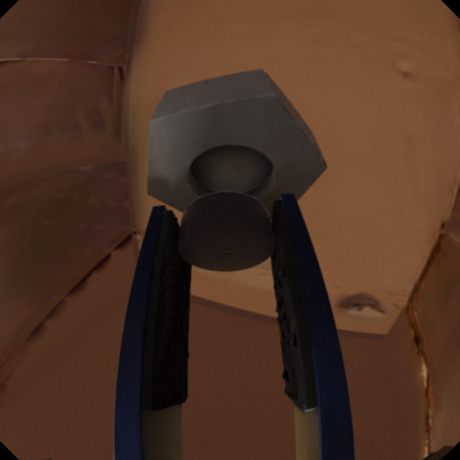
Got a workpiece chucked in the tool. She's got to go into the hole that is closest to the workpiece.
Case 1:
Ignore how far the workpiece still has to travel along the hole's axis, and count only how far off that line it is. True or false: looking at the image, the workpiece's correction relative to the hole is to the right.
True
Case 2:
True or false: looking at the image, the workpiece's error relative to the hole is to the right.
False
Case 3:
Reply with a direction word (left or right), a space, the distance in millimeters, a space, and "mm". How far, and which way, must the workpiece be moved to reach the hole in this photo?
right 2 mm
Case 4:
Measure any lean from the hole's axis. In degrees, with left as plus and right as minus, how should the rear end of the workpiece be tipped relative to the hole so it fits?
+1.6°
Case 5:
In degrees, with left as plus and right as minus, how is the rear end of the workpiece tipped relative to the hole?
-1.6°
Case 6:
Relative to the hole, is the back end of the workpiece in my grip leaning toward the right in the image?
Yes
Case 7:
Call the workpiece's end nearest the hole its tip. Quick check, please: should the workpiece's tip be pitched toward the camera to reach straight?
Yes
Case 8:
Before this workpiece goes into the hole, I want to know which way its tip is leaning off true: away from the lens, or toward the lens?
Away from the lens
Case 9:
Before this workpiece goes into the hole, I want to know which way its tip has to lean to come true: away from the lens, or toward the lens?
Toward the lens
